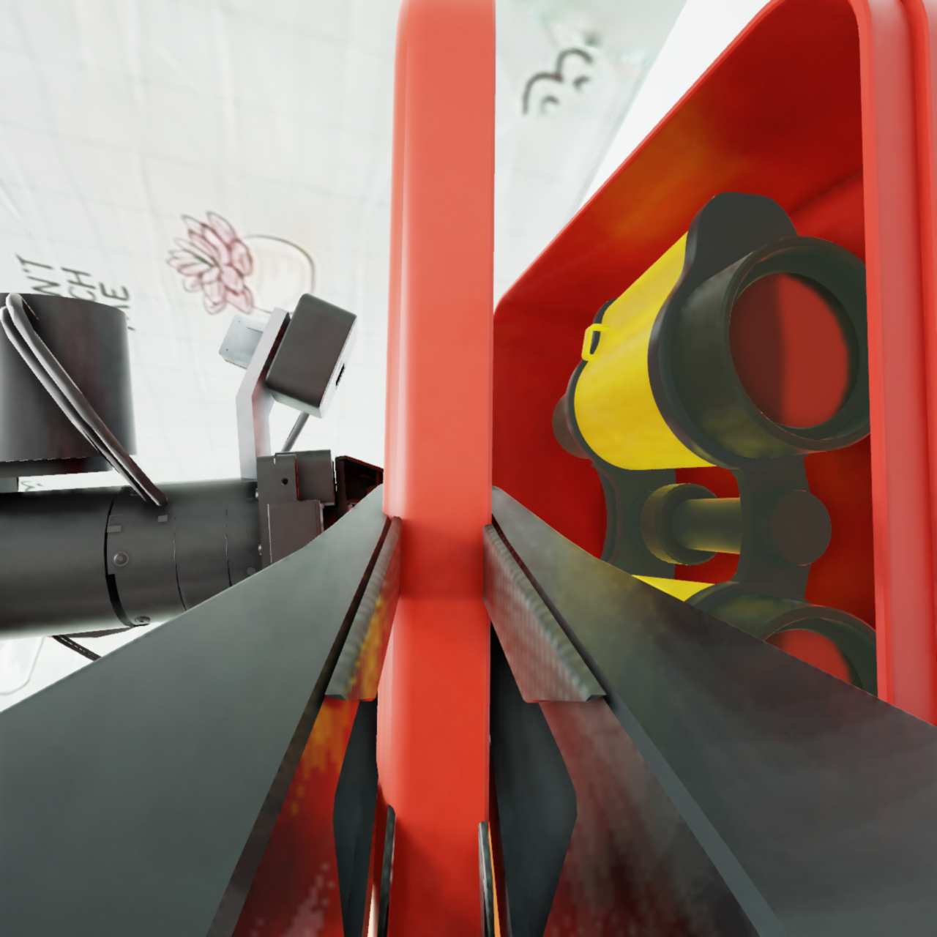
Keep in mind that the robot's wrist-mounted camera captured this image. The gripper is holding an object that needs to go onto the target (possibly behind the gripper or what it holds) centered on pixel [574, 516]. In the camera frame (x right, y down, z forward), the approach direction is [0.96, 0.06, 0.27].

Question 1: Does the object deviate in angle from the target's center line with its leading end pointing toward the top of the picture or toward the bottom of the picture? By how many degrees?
up, 1 degree

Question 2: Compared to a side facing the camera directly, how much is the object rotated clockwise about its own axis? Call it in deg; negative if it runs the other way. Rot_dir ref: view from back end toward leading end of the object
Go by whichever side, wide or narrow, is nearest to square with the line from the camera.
+3

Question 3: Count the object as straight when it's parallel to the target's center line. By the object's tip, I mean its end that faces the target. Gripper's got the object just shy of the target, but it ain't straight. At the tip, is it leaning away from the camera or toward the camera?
Toward

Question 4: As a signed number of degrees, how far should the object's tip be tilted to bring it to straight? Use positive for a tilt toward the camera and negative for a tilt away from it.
-14°

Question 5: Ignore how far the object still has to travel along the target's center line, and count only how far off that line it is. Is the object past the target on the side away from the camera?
Yes

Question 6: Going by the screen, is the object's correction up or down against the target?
The correction is up on the screen.
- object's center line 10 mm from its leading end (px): [433, 547]
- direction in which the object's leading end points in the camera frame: [1.00, 0.01, 0.02]
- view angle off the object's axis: 88 degrees
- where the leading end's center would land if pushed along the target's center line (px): [562, 550]
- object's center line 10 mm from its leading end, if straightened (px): [434, 547]
